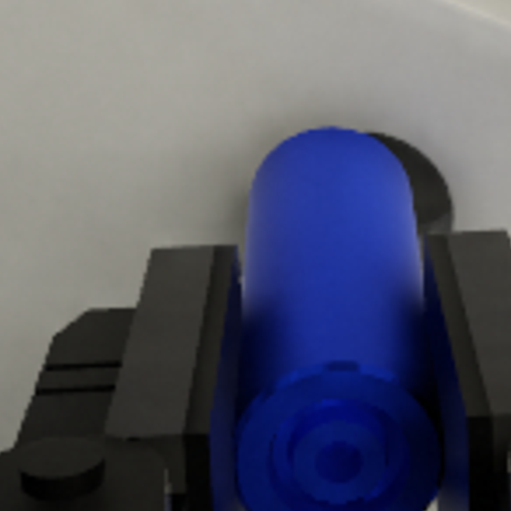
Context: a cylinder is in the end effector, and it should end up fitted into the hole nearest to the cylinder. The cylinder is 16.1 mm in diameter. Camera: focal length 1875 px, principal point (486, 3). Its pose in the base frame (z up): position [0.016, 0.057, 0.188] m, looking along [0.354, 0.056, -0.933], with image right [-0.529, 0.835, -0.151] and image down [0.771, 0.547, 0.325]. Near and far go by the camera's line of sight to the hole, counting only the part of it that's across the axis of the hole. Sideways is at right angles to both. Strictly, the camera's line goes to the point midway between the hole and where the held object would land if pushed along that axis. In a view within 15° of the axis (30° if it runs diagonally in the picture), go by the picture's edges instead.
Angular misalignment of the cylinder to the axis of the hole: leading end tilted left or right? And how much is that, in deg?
Left, 12 degrees
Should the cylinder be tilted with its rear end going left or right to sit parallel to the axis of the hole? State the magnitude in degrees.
Left, 12 degrees
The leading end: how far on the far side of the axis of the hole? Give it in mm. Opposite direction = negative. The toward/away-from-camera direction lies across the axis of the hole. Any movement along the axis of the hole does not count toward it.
-0.5
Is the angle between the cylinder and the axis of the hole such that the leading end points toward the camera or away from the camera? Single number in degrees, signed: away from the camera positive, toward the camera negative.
8
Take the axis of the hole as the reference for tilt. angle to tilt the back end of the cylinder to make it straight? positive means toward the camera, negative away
-8°
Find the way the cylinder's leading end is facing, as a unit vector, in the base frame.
[0.16, -0.18, -0.97]
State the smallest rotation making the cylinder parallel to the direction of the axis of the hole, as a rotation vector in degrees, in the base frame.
[11, 9, 0]
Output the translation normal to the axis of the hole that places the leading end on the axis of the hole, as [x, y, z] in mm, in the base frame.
[0.0, 3.9, 0.0]
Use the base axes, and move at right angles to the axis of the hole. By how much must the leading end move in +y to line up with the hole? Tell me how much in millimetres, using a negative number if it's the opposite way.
3.9
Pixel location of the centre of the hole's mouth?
(369, 210)
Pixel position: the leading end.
(330, 201)
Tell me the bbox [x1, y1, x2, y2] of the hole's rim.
[289, 133, 451, 285]
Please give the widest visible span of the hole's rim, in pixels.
167 px
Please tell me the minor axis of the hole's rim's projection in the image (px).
146 px
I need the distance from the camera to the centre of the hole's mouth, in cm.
19.0 cm
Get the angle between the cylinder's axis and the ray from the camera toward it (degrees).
23 degrees
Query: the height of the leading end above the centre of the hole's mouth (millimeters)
3.0 mm
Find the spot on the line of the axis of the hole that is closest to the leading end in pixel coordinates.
(363, 223)
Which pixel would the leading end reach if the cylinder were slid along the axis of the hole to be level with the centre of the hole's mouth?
(337, 188)
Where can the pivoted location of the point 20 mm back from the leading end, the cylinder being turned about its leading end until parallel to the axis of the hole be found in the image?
(279, 296)
